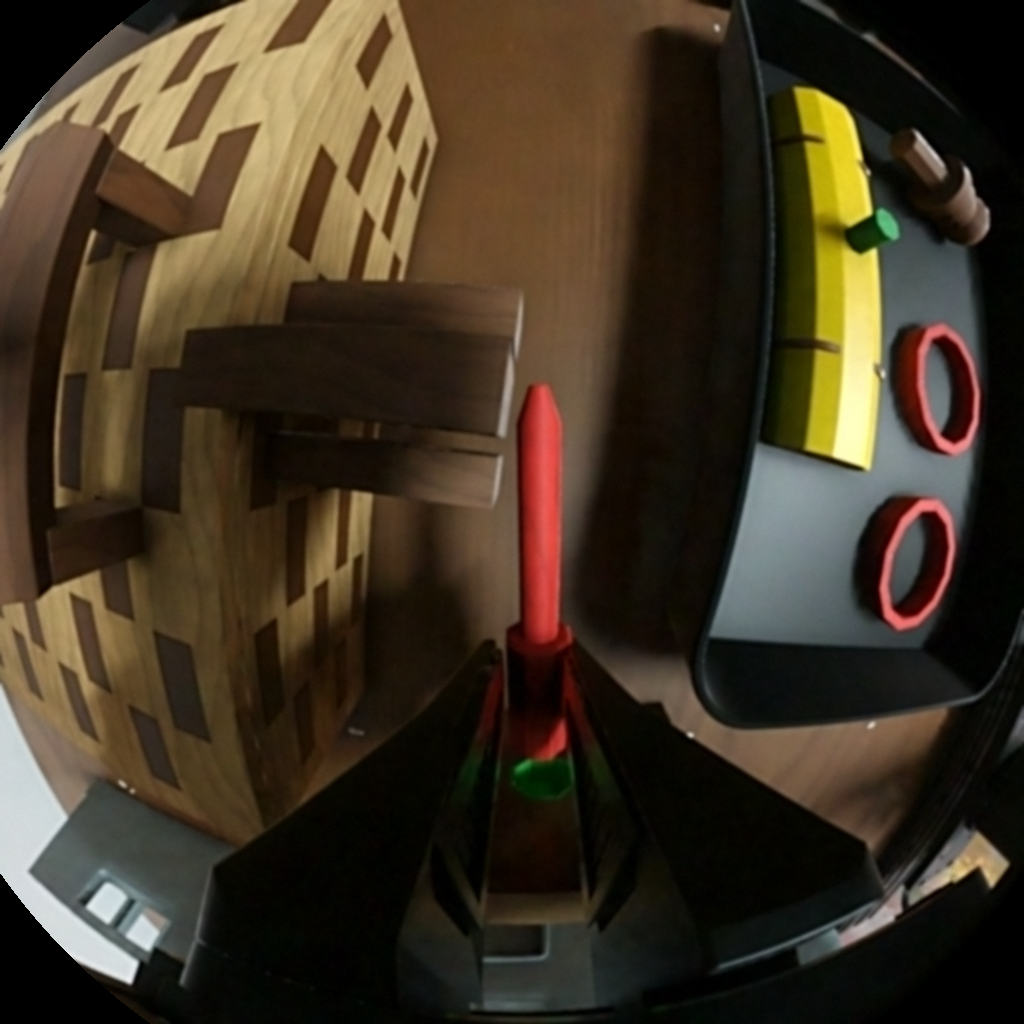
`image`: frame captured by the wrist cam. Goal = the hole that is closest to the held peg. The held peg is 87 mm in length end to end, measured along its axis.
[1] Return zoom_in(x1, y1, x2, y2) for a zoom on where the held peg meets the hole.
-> zoom_in(400, 570, 690, 860)
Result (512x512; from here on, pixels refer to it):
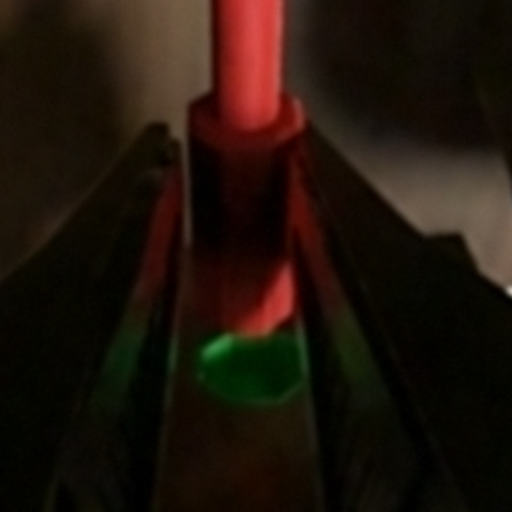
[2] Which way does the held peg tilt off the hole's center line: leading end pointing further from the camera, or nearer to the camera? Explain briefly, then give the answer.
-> If it were straight, the held peg would be seen about 50° from end-on
It's seen about 41° from end-on
Its rear end leans 50 - 41 = 9° nearer to the camera, so its leading end points further from the camera
Answer: Further
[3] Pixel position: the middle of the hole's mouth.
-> (253, 363)
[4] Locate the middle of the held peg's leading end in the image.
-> (241, 302)
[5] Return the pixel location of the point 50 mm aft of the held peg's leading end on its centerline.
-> (245, 8)
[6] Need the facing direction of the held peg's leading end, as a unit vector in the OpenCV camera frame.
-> [0.02, 0.95, 0.32]
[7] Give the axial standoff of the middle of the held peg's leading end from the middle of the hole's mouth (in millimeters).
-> 13.3 mm
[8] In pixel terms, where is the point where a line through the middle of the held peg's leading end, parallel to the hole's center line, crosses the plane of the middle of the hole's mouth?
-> (239, 364)
